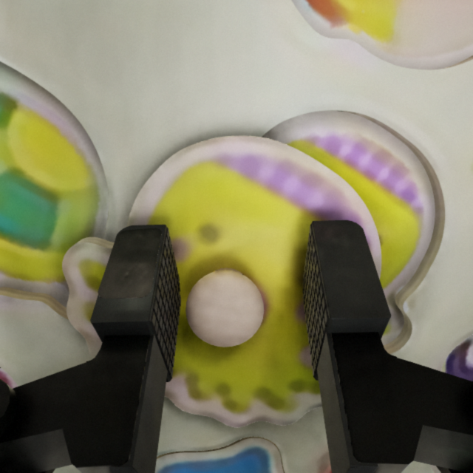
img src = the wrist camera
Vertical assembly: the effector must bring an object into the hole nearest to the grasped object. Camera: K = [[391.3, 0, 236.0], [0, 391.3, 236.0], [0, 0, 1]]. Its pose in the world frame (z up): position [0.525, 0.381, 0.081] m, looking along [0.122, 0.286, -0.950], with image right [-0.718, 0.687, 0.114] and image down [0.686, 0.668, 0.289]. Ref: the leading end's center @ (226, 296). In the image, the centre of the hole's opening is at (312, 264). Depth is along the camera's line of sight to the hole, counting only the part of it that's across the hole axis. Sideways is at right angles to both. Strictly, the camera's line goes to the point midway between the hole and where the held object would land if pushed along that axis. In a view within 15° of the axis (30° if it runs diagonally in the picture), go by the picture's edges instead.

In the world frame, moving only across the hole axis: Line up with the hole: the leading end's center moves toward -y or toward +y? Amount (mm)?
10.1 mm +y
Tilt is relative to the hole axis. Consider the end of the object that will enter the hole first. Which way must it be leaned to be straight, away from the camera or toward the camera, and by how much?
Toward the camera, 4°
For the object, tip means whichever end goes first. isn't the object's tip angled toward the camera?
no
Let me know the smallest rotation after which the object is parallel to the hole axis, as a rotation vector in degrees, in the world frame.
[-6, -5, 0]
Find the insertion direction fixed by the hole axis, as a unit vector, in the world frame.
[0.00, 0.00, -1.00]
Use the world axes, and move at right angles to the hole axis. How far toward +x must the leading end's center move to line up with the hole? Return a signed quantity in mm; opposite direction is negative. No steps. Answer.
-16.0
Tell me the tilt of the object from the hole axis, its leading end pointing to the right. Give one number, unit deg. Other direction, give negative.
6
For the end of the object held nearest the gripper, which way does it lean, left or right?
left
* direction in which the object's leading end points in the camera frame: [0.01, -0.28, 0.96]
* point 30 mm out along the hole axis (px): (377, 343)
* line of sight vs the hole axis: 27°
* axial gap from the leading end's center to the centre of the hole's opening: 5.2 mm
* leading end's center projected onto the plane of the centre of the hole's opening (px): (224, 285)
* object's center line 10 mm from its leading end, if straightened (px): (232, 321)
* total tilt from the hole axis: 7°
